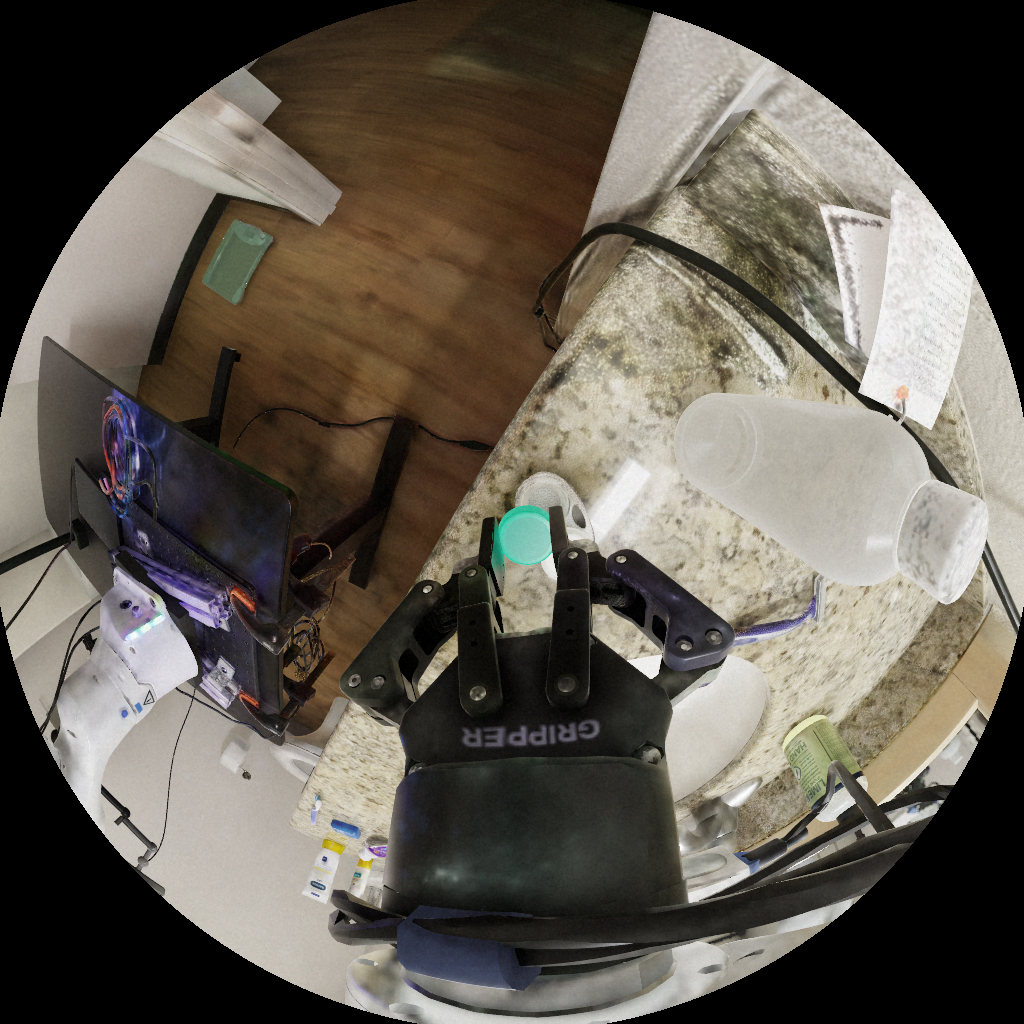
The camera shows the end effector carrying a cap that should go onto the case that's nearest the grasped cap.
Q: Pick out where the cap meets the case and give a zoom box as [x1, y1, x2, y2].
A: [440, 440, 600, 600]
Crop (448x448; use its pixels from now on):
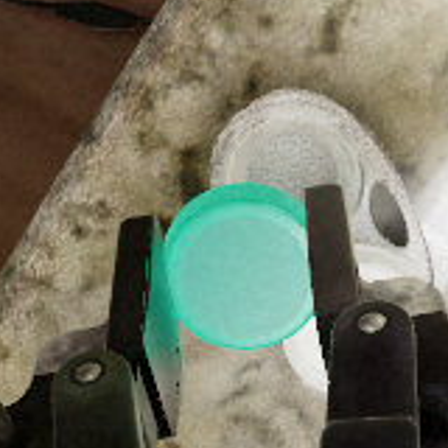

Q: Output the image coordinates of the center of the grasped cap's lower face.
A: (245, 260)

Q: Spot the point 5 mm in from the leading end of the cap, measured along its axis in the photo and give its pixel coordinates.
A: (244, 270)

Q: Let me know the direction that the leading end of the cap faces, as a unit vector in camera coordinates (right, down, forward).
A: [0.06, -0.33, 0.94]

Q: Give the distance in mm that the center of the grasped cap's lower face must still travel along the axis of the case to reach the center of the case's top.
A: 4.6 mm

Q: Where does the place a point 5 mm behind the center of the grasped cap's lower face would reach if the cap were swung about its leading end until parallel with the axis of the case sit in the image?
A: (244, 270)

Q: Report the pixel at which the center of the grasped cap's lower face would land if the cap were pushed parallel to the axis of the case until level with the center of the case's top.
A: (245, 251)

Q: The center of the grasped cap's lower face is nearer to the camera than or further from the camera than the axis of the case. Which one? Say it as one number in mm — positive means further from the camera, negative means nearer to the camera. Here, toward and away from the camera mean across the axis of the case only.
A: 13.9

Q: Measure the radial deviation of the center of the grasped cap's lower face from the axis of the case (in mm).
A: 16.7 mm
